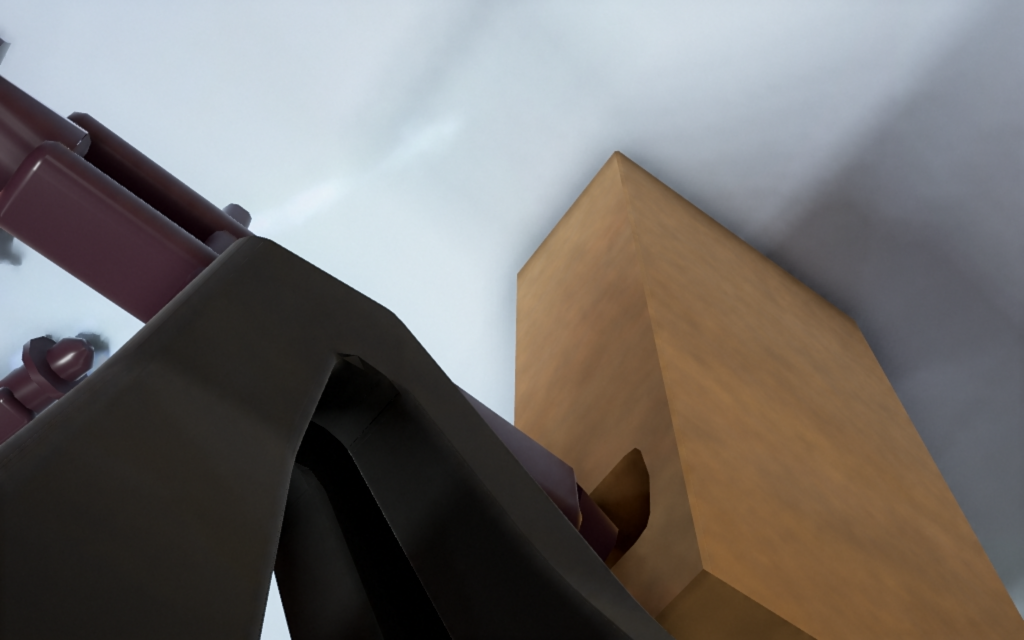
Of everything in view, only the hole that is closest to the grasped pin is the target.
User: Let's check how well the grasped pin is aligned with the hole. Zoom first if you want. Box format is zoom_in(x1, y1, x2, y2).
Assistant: zoom_in(470, 310, 800, 640)
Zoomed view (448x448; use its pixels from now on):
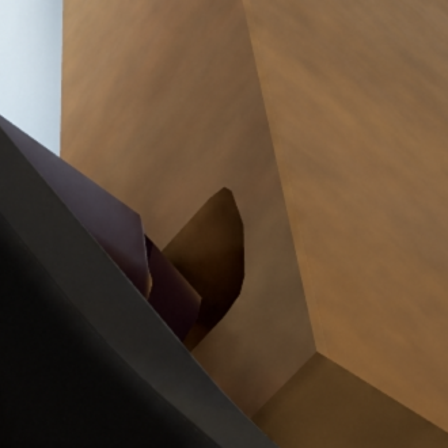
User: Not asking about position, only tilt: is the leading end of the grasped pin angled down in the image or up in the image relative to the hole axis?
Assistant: Down
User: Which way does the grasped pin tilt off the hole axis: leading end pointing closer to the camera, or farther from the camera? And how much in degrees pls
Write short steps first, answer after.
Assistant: If it were straight, the grasped pin would be seen about 66° from end-on
It's seen about 62° from end-on
Its tail end leans 66 - 62 = 4° closer to the camera, so its leading end points farther from the camera
Answer: Farther, 4°
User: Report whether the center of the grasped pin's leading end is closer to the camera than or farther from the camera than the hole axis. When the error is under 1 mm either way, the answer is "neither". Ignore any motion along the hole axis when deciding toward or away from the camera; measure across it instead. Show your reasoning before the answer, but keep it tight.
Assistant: Leading end at (169, 326), hole at (190, 281)
Gap along the axis ≈ 0.4 mm
Pushed straight in, it lands at (174, 329)
Its miss has a component of 10.3 px closer to the camera
Scale that way ≈ 6.55 px/mm
Offset = 10.3 / 6.55 = 1.6 mm
Answer: Closer
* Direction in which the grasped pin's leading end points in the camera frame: [0.76, 0.57, 0.32]
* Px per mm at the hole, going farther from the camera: 6.4
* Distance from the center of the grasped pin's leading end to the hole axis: 3.4 mm
